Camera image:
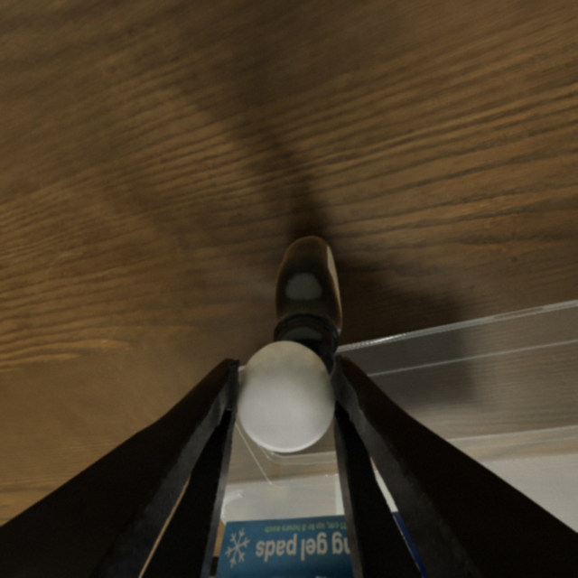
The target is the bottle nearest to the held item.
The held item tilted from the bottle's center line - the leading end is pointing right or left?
Left
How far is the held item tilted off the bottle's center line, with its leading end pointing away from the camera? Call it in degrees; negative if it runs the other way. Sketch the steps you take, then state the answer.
If it were straight, the held item would be seen about 44° from end-on
It's seen about 20° from end-on
Its tail end leans 44 - 20 = 24° closer to the camera, so its leading end points farther from the camera
Answer: 24
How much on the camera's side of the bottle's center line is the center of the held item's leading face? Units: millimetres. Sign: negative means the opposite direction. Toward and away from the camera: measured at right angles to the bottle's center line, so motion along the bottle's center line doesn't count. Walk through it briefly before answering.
Leading end at (285, 379), bottle at (303, 362)
Gap along the axis ≈ 10.1 mm
Pushed straight on, it lands at (288, 361)
Its miss has a component of 1.3 px farther from the camera
Scale that way ≈ 1.98 px/mm
Offset = 1.3 / 1.98 = 0.7 mm
Answer: -0.7
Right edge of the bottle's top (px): (333, 367)
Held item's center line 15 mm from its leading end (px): (286, 397)
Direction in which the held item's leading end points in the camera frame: [-0.03, -0.04, 1.00]
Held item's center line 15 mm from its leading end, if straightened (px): (279, 413)
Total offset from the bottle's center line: 5.9 mm
